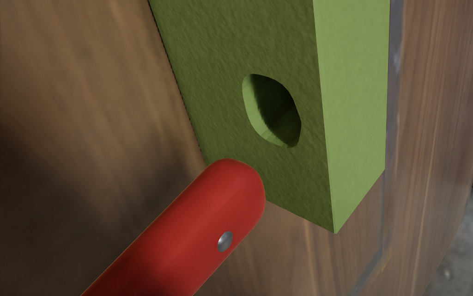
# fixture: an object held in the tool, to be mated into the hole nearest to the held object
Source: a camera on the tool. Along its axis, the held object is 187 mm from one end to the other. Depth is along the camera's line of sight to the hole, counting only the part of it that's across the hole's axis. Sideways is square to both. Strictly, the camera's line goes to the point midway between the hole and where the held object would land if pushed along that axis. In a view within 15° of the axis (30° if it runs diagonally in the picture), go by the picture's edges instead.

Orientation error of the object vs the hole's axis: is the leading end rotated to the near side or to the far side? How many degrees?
far side, 1 deg
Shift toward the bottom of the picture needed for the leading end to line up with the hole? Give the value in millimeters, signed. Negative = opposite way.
-7.1
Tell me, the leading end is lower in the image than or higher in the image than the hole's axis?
lower
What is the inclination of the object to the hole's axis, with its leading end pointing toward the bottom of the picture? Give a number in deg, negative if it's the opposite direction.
-1
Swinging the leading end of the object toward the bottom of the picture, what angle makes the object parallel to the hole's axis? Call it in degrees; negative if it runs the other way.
1
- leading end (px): [250, 176]
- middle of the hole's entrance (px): [270, 112]
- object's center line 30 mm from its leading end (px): [149, 283]
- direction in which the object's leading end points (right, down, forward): [0.62, -0.61, 0.50]
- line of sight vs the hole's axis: 54 deg
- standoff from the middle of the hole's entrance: 14.5 mm
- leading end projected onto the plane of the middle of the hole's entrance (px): [289, 136]
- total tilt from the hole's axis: 1 deg
